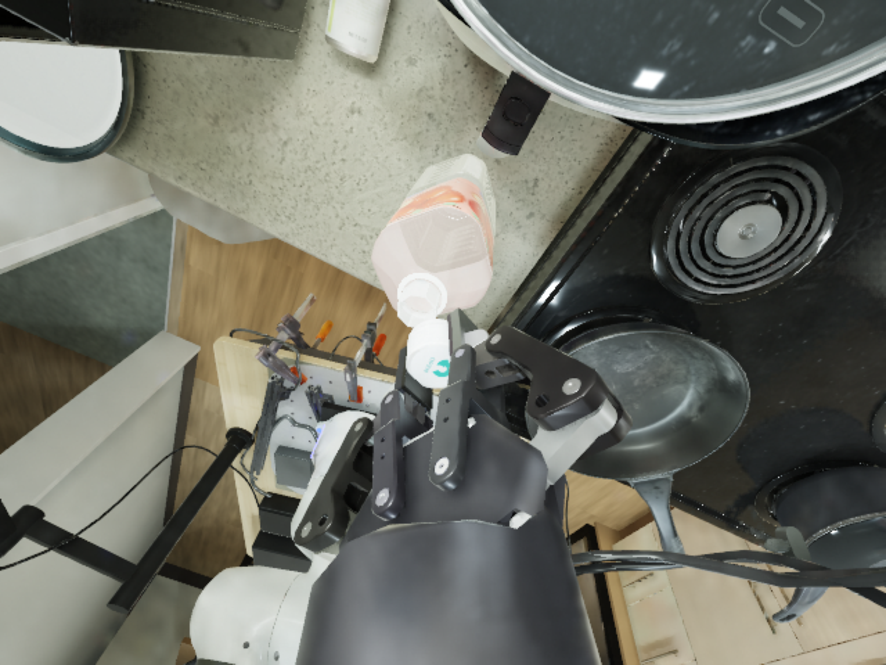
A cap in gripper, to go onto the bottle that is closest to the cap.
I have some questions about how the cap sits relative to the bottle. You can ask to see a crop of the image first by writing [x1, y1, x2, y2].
[370, 230, 540, 400]
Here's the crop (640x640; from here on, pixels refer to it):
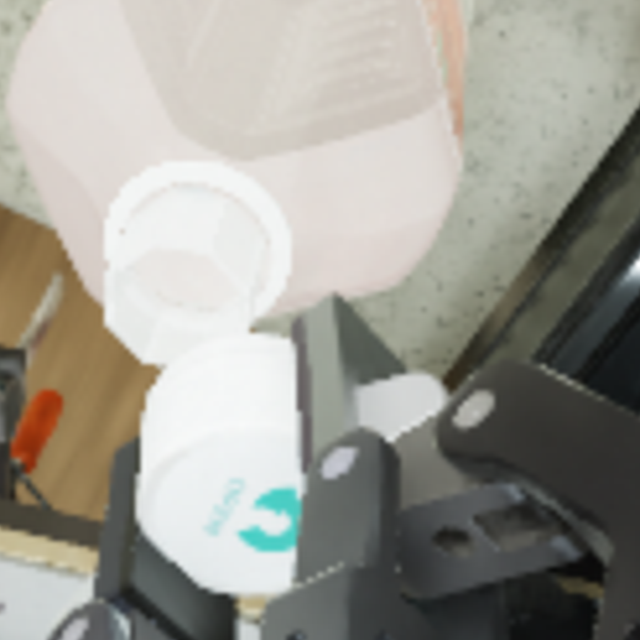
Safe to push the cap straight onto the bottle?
No. Swing the cap's tail end 7.4° left and 3.3° farther from the camera, pivoting on its leading end. Move the cap 16 mm left. Then guide it straight on.
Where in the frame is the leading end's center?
(251, 422)
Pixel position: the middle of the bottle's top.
(176, 306)
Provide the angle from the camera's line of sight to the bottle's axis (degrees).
32.5°
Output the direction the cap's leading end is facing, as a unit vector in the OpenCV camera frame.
[-0.02, -0.54, 0.84]
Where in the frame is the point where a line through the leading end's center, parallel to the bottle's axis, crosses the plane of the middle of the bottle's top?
(272, 334)
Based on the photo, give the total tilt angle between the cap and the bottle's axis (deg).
8.1°
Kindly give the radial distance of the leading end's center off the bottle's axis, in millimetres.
16 mm
